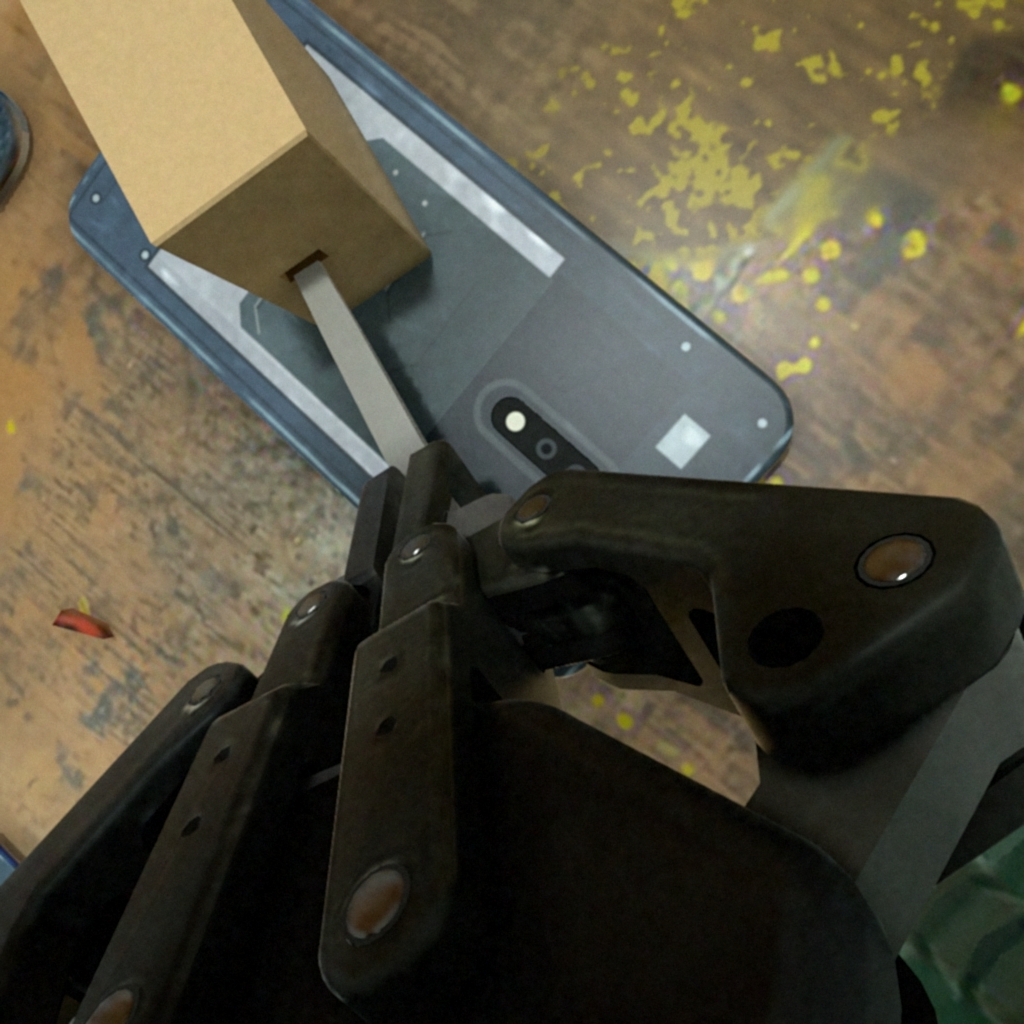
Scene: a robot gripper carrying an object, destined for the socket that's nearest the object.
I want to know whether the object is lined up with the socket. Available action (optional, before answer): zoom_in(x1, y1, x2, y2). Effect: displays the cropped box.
zoom_in(210, 220, 440, 450)
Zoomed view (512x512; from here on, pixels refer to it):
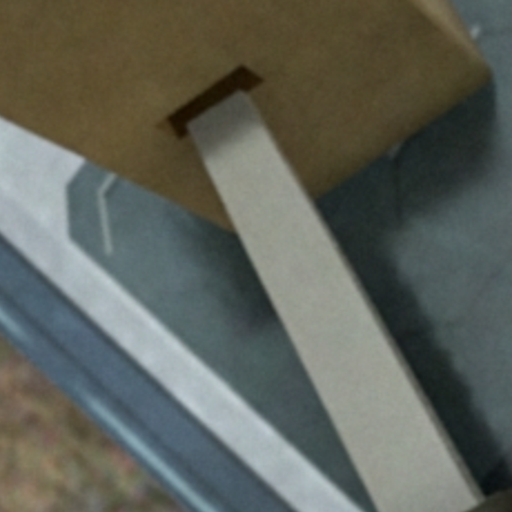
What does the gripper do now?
Swing the object's rear end 3.3 degrees closer to the camera, pivoting on its leading end. Then guide it straight in.
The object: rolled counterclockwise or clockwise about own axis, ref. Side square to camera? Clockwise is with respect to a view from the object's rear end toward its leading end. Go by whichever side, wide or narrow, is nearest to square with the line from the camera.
Counterclockwise
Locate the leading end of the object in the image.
(217, 110)
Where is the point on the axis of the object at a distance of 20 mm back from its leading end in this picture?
(327, 311)
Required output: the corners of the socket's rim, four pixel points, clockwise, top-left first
(152, 126), (241, 63), (266, 80), (179, 140)
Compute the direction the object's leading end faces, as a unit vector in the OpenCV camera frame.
[-0.48, -0.88, 0.05]
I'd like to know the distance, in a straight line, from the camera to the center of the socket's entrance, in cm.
17.1 cm
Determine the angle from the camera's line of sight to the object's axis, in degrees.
67.0
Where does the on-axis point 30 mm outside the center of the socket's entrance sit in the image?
(376, 399)
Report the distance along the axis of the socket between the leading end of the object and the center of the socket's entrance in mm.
0.6 mm
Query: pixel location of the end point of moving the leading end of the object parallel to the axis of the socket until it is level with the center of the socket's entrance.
(213, 104)
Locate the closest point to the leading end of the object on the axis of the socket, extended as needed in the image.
(213, 109)
